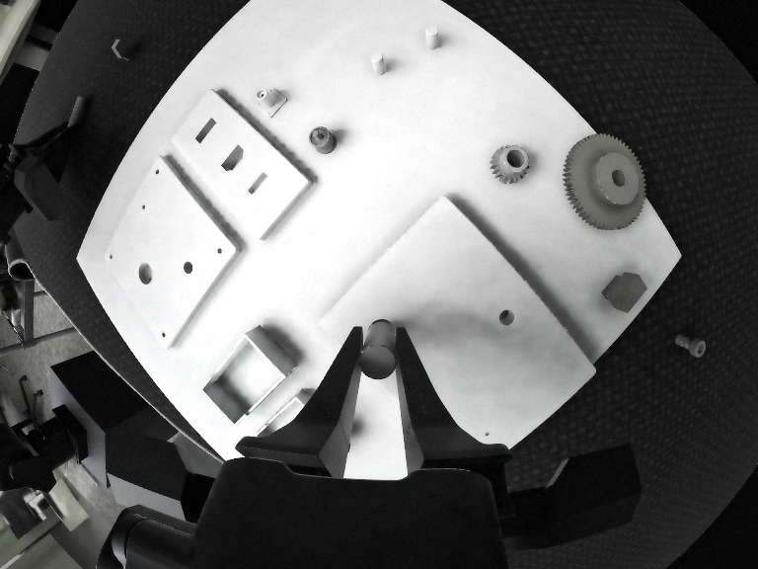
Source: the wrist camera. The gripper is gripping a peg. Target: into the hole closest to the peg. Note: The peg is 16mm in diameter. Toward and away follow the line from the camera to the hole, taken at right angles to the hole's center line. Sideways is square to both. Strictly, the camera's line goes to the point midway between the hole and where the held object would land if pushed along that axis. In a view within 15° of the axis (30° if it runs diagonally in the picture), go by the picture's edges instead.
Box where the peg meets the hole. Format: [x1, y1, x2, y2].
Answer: [330, 290, 430, 390]
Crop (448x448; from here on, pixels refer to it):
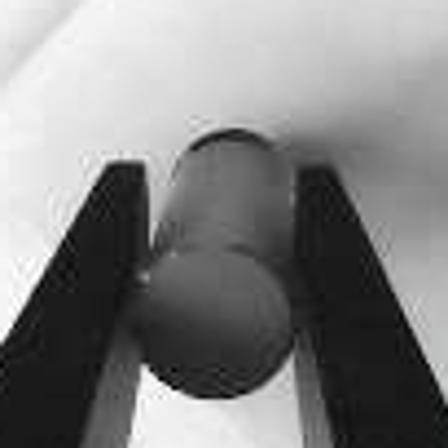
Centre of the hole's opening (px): (235, 192)
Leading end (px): (230, 201)
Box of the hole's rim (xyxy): [172, 130, 299, 254]
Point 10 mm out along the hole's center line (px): (225, 214)
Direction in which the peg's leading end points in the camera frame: [0.04, -0.08, 1.00]
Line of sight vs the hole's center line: 17°
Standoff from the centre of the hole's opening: 3.9 mm
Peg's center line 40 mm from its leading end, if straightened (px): (183, 309)
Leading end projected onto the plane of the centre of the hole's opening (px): (234, 193)
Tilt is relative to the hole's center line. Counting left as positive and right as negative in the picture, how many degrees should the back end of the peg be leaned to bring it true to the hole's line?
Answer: 4°
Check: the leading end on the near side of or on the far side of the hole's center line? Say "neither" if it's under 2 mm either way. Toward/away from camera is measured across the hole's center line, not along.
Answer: neither
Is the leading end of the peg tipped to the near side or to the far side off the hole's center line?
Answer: Far side
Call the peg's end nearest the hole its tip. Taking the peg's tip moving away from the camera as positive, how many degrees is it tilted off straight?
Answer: 4°
